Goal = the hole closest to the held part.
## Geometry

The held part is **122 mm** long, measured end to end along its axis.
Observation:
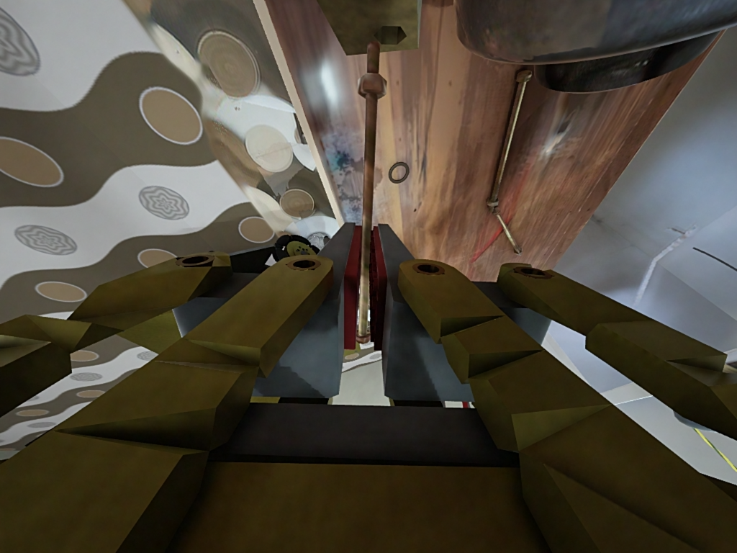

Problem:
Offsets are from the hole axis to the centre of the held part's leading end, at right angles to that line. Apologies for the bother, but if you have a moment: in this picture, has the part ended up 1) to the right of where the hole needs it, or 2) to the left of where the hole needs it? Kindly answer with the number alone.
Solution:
2
